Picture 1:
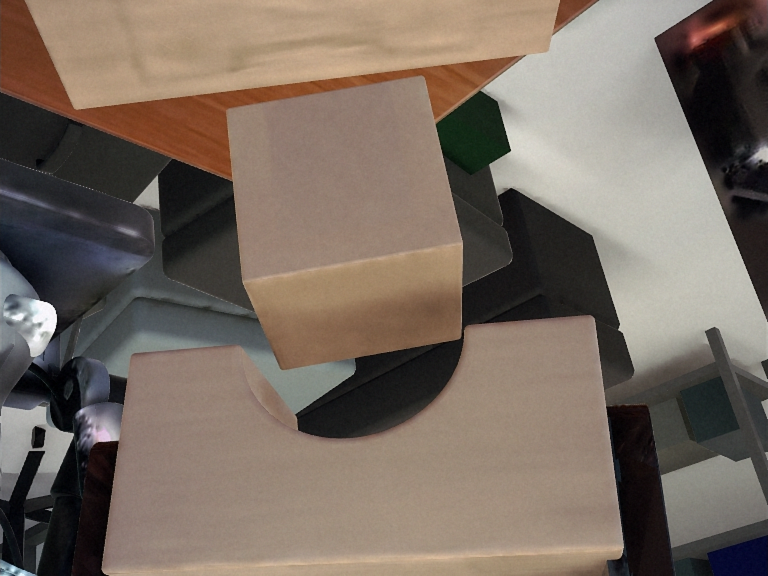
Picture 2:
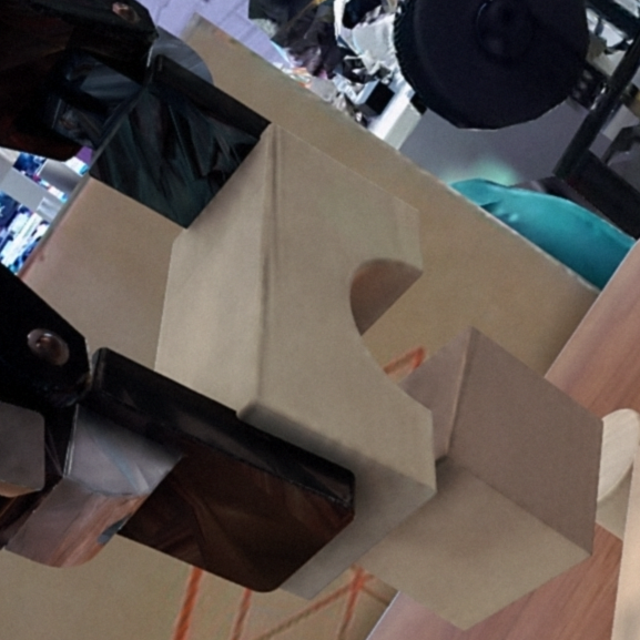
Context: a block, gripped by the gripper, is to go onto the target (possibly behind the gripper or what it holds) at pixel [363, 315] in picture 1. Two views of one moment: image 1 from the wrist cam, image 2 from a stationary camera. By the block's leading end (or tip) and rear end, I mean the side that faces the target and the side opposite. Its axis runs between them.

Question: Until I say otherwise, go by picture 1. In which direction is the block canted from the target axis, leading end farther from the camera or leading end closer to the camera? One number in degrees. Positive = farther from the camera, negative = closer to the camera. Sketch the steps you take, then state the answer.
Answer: Leading end at (373, 375)
20 mm back along its center line: (373, 516)
If it were straight, that would be at (396, 513)
The difference has a component of 0.4 px farther from the camera
At about 1.96 px/mm, that's 0.4 / 1.96 = 0.2 mm
Its rear end leans asin(0.2 / 20) = 1° that way, so its leading end points closer to the camera
Answer: -1
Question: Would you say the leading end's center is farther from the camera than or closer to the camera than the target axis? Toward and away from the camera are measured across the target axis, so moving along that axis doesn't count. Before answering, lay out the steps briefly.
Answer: Picture 1: leading end at (373, 375), target at (363, 315)
Picture 2: leading end at (369, 394), target at (396, 432)
Let g be the gap along the axis, d the offset away from picture 1's camera, and s the offset to the right in picture 1
s ≈ 0.1 mm
In picture 1 it looks 8.6 mm out along the axis: 0.89 g + 0.45 d = 8.6
In picture 2 it looks -2.5 mm across the axis (down is positive): -0.72 d - 0.69 s = -2.5
Solving: g = 8.0 mm, d = 3.4 mm
Answer: Farther
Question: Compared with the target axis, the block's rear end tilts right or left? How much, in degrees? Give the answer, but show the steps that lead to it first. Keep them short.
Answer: Leading end at (373, 375)
20 mm back along its center line: (373, 516)
If it were straight, that would be at (396, 513)
The difference has a component of 22.8 px left
At about 7.61 px/mm, that's 22.8 / 7.61 = 3.0 mm
Its rear end leans asin(3.0 / 20) = 9° that way, so its leading end points right
Answer: 9° left
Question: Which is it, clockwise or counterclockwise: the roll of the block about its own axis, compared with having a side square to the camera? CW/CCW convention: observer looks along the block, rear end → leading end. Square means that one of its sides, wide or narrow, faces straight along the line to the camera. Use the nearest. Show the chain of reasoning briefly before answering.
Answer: Across its leading end, its midline runs from (170, 390) to (593, 358)
Square to the camera, that would run from (157, 375) to (588, 374)
So it's rolled about 11° counterclockwise
Answer: Counterclockwise
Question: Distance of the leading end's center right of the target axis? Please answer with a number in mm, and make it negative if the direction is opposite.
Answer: 0.1
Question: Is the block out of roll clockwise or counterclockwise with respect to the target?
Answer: Counterclockwise
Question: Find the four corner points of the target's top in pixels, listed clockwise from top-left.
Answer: (239, 282), (465, 243), (464, 342), (279, 374)
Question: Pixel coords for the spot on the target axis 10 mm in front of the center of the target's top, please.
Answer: (373, 379)
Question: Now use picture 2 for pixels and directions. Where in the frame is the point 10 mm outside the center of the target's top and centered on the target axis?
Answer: (344, 398)
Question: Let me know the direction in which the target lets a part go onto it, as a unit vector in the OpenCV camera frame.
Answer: [0.77, 0.52, 0.36]
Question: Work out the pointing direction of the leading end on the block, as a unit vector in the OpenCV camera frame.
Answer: [0.78, 0.41, 0.47]
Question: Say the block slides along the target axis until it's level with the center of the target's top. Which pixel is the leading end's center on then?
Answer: (409, 422)
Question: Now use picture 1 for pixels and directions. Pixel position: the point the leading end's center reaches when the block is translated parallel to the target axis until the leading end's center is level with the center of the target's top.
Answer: (365, 325)
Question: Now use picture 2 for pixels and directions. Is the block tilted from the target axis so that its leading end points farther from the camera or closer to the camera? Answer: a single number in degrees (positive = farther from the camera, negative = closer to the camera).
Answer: 7
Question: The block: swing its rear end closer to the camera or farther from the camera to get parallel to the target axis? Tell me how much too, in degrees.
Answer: 7° farther
